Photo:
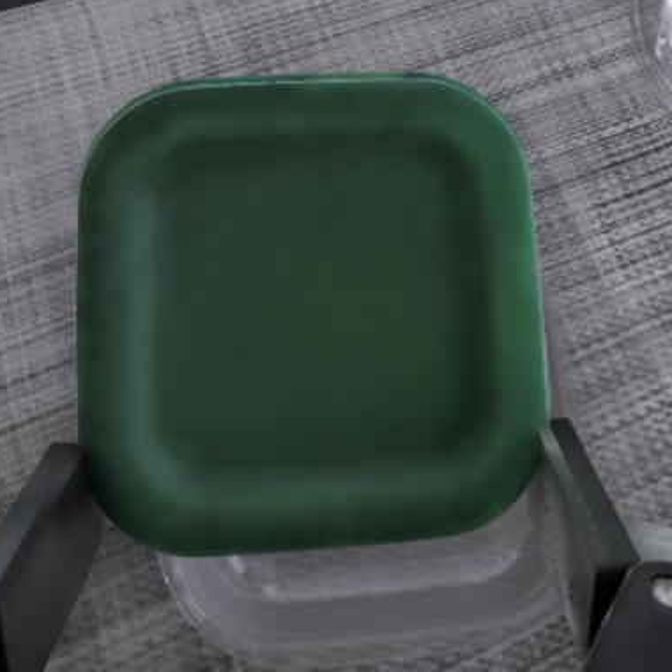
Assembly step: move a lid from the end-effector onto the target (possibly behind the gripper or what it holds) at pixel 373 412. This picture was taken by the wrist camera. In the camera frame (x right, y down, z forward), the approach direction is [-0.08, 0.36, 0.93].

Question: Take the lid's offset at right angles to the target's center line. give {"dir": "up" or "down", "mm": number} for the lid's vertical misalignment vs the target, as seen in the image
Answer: {"dir": "up", "mm": 20.9}
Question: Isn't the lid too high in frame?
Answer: Yes
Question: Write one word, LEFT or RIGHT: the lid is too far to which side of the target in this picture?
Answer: LEFT
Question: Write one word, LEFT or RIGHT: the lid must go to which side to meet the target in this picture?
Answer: RIGHT
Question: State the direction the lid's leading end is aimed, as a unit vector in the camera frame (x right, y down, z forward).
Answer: [-0.08, 0.13, 0.99]
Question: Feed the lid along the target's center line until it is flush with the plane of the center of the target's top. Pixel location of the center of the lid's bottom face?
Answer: (316, 309)
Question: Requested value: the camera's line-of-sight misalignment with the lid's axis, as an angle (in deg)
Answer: 4 degrees
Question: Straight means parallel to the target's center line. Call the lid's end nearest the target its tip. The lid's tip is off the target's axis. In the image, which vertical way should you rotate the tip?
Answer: Down
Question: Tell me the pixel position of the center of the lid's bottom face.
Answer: (314, 297)
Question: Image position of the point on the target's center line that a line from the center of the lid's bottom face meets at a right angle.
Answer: (376, 409)
